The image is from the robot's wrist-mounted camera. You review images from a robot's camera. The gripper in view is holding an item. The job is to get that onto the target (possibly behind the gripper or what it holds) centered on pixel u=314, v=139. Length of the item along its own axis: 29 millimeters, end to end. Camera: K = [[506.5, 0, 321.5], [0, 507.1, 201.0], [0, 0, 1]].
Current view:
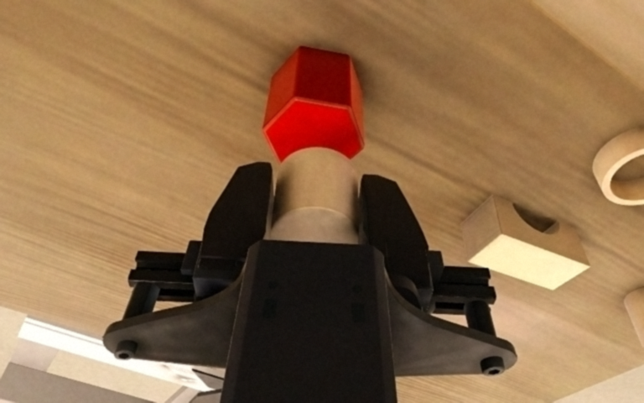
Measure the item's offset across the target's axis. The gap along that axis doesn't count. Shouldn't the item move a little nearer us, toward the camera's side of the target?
No
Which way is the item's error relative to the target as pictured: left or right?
Right
